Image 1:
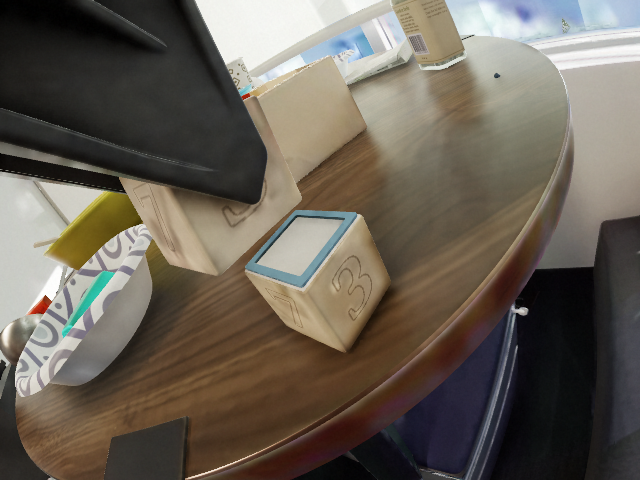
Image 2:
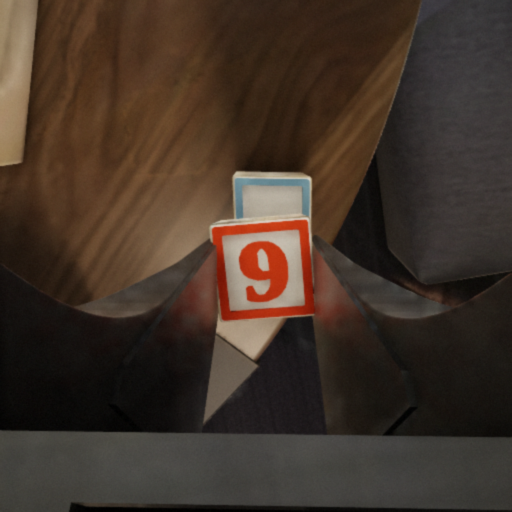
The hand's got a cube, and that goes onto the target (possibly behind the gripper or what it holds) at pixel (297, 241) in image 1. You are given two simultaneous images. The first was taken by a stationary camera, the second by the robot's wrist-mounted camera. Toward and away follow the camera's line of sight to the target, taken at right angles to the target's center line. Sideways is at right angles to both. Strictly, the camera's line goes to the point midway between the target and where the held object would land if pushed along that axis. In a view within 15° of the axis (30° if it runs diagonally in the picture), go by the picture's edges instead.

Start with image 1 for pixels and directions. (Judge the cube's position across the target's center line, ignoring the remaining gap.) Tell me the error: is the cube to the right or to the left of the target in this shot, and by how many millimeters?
To the left, 13.2 millimeters

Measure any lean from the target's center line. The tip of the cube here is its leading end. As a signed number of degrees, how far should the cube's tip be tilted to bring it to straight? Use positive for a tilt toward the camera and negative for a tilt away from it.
-3°

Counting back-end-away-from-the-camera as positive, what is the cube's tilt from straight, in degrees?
3 degrees

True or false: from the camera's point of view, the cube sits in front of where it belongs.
True

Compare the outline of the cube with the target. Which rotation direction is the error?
Counterclockwise

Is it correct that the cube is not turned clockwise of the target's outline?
Yes

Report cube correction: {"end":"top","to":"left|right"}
{"end":"top","to":"left"}

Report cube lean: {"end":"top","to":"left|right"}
{"end":"top","to":"right"}

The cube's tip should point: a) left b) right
b

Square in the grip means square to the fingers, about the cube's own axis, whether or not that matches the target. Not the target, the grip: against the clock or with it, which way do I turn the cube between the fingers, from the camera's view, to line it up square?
with

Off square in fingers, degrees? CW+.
-5°
